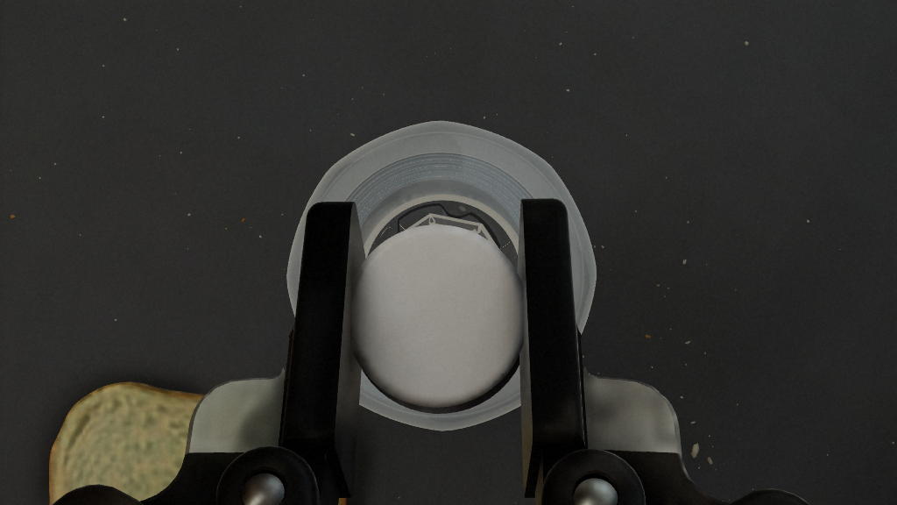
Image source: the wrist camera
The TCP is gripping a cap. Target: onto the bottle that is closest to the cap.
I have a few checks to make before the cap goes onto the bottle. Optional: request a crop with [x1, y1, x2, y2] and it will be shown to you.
[210, 105, 610, 505]
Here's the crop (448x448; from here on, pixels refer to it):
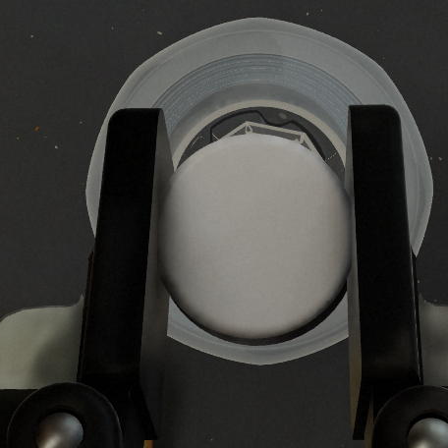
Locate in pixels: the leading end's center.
(257, 244)
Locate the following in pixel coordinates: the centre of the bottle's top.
(261, 197)
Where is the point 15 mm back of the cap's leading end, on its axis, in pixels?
(253, 234)
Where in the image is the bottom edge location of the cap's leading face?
(256, 345)
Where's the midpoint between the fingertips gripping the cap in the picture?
(256, 142)
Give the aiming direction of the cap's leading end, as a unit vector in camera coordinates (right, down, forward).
[0.02, 0.15, 0.99]
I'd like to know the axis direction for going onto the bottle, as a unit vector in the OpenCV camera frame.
[-0.01, 0.01, 1.00]
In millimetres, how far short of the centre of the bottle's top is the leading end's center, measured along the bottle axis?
Hard to tell from nearly end-on: roughly 0 to 13 mm. A side view would help.
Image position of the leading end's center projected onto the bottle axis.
(262, 197)
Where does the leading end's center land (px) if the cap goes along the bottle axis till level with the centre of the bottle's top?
(257, 243)
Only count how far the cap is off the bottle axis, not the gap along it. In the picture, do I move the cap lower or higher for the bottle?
Move it higher in the picture.
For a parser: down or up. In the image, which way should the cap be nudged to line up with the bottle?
up
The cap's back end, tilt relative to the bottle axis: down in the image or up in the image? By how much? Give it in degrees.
up, 8°
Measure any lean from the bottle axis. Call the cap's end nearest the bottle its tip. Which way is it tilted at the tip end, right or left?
right
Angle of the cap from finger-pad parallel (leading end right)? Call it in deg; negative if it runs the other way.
0
